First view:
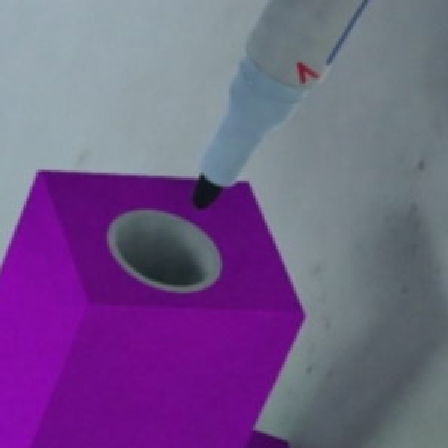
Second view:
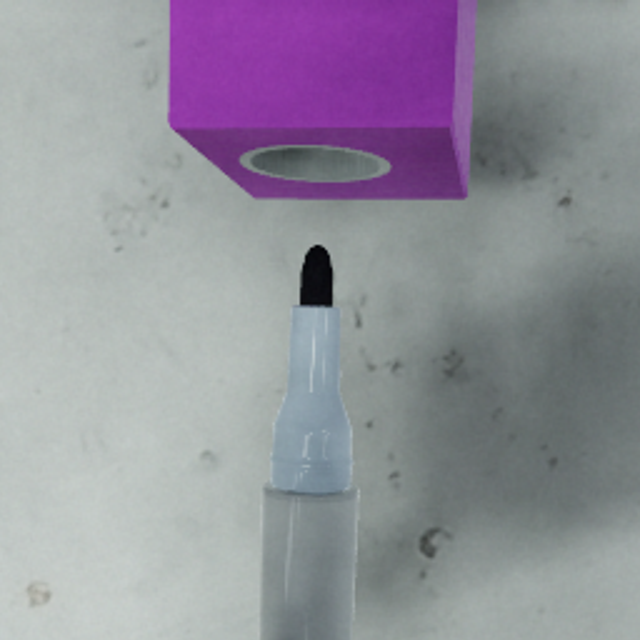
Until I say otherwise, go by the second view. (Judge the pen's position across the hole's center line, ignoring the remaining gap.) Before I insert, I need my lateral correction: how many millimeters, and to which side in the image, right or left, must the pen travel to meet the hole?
1 mm, left
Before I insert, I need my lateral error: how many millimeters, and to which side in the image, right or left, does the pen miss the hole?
1 mm, right
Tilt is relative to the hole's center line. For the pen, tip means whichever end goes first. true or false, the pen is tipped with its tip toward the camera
true
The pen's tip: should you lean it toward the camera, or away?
away
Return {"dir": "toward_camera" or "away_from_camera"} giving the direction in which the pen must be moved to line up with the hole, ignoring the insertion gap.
{"dir": "toward_camera"}
